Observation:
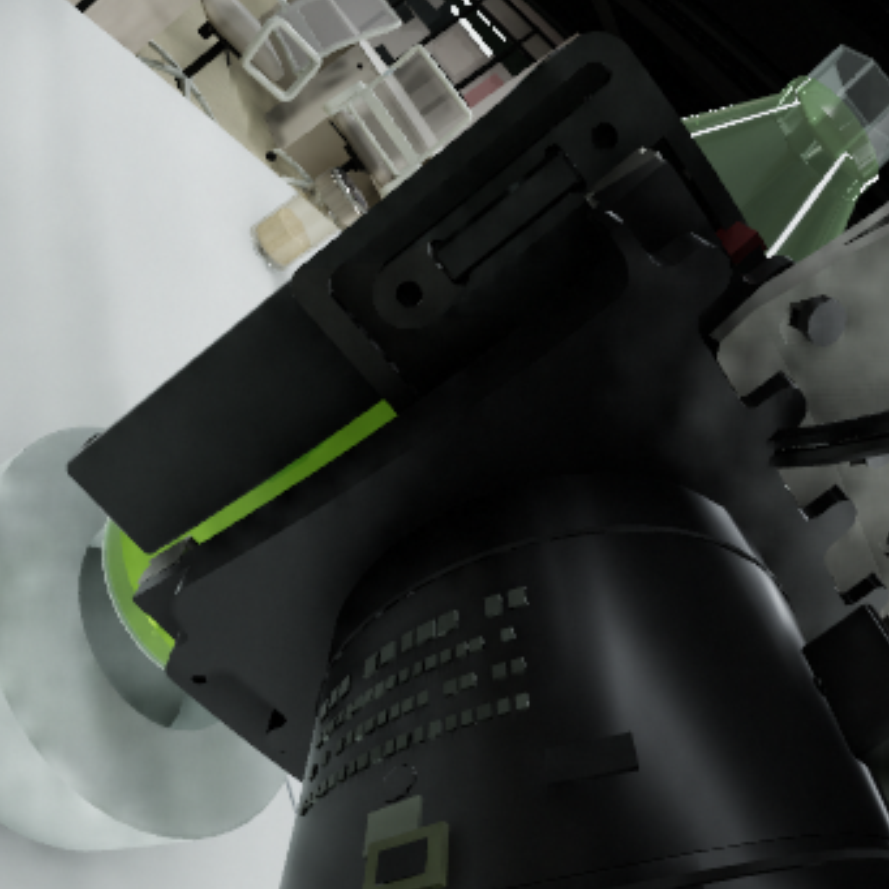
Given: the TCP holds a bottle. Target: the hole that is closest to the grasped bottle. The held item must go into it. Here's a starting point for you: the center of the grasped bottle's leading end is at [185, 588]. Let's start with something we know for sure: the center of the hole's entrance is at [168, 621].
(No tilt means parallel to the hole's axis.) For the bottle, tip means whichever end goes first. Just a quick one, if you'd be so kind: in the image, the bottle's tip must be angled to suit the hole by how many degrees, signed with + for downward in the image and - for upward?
-3°
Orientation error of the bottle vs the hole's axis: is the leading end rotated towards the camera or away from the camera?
away
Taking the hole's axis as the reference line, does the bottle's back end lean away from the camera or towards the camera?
towards
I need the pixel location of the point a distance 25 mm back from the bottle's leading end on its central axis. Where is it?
[251, 552]
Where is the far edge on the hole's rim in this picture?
[227, 594]
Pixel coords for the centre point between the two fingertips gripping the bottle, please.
[379, 435]
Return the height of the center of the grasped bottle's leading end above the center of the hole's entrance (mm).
11.4
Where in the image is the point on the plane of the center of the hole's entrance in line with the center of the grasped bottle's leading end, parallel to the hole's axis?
[157, 601]
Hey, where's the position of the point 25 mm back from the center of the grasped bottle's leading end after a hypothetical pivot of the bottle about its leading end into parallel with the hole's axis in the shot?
[256, 556]
